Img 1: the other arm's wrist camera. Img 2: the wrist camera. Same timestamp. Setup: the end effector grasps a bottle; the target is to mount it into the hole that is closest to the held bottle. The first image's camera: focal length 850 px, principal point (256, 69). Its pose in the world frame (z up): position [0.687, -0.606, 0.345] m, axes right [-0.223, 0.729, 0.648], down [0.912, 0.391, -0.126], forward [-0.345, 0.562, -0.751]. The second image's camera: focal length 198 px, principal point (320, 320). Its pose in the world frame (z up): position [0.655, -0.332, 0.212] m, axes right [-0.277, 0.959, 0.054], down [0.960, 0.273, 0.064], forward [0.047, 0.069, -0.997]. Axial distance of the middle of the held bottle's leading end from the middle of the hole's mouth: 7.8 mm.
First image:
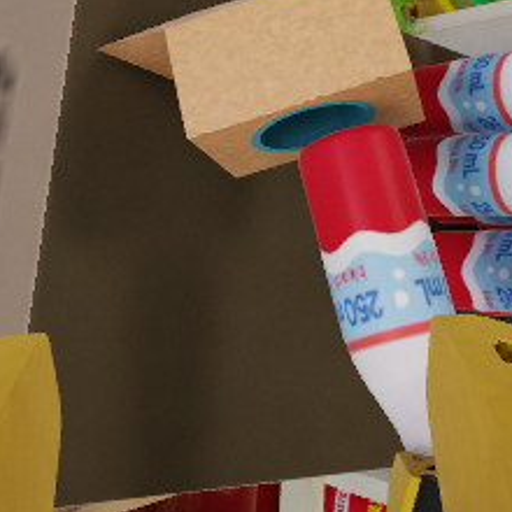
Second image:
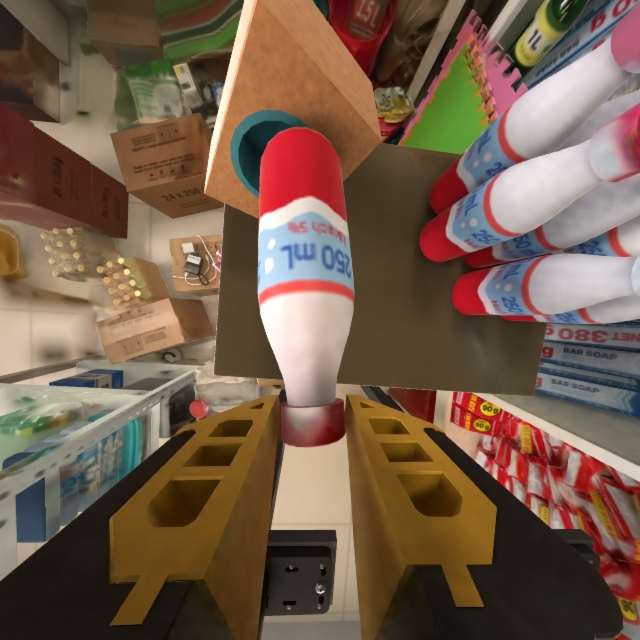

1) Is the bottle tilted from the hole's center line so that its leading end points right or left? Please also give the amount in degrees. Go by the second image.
1 degree left
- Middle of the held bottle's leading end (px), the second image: (301, 170)
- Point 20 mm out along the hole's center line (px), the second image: (279, 194)
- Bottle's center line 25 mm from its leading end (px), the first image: (362, 196)
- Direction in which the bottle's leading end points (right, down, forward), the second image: [-0.06, -0.97, 0.25]
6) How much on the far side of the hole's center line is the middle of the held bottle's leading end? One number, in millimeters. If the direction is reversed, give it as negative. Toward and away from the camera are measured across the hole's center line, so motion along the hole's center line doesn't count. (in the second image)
-6
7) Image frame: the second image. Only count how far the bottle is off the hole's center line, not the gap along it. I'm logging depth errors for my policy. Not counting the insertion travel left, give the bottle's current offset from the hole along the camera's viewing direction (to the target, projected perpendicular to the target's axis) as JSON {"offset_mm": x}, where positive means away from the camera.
{"offset_mm": -6}
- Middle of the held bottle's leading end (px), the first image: (347, 141)
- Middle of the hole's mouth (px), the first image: (313, 127)
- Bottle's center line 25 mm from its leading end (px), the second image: (302, 205)
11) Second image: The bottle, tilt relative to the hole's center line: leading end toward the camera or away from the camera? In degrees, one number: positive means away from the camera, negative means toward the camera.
-1
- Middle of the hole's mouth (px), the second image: (280, 168)
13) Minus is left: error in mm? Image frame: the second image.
13 mm
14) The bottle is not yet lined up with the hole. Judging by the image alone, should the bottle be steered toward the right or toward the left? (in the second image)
Toward the left
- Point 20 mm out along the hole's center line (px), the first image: (325, 171)
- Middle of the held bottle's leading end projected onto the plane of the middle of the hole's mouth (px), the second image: (301, 160)
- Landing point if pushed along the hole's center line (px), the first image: (342, 124)
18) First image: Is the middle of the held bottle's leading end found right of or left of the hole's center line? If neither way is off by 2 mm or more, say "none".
Right
